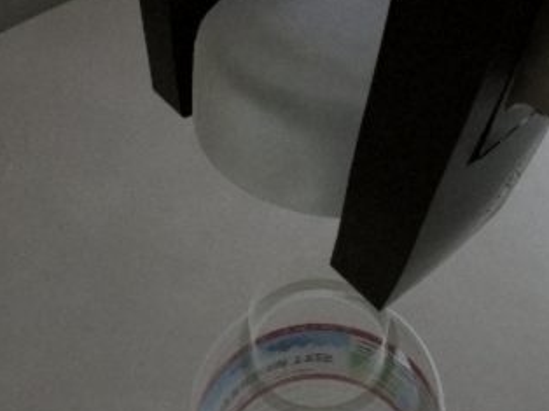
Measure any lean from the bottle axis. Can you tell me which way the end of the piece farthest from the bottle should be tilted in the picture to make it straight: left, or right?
Left
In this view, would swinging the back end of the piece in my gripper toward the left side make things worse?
No
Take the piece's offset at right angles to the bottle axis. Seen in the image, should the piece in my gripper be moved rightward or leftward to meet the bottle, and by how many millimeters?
Leftward, 1 mm
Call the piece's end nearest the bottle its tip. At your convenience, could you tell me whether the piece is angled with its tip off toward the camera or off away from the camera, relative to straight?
Away
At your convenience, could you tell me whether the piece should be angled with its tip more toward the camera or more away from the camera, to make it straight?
Toward
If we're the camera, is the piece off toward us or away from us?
away from us
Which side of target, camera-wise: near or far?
Far.
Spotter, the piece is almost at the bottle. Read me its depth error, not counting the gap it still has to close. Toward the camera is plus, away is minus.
-2 mm
